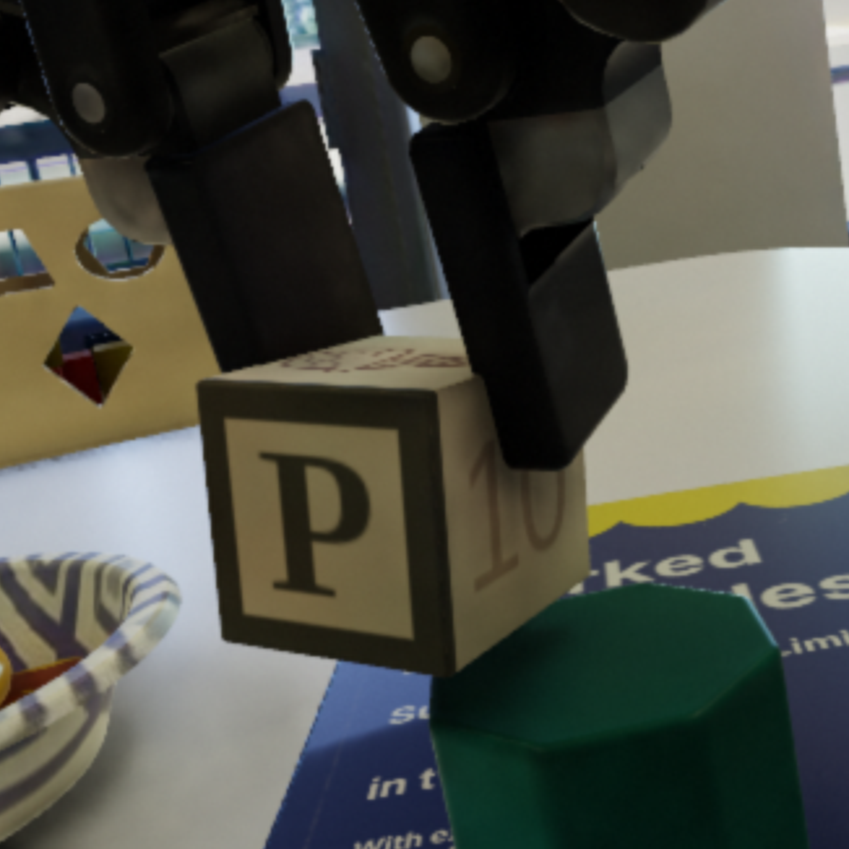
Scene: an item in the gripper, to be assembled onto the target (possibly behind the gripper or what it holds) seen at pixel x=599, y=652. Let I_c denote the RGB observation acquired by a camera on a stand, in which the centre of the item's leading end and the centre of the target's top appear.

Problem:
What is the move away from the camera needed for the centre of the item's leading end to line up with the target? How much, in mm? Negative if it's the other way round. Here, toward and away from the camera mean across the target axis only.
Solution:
-4.7
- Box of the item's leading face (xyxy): [219, 553, 592, 681]
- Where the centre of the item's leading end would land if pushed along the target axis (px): [428, 671]

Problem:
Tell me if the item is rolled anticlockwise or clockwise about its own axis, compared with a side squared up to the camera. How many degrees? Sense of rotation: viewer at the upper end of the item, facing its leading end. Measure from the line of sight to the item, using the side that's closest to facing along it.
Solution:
Clockwise, 36°
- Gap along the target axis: 7.8 mm

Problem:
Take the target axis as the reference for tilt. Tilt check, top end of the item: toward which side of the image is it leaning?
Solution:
Right

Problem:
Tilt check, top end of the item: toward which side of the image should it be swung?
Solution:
Left
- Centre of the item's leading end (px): [416, 608]

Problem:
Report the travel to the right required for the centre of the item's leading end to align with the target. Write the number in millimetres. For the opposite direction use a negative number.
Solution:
19.2

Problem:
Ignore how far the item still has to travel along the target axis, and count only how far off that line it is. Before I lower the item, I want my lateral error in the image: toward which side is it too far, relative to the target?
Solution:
The left.
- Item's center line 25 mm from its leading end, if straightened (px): [373, 395]
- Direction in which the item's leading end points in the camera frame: [0.04, 0.99, 0.16]

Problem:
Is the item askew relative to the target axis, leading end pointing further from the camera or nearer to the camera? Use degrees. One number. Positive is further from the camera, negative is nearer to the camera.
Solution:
-1

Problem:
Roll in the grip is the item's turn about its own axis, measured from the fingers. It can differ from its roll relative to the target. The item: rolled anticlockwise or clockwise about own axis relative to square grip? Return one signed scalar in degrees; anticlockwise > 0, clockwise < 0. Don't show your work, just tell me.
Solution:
0
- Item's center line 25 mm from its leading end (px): [400, 391]
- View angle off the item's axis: 70°
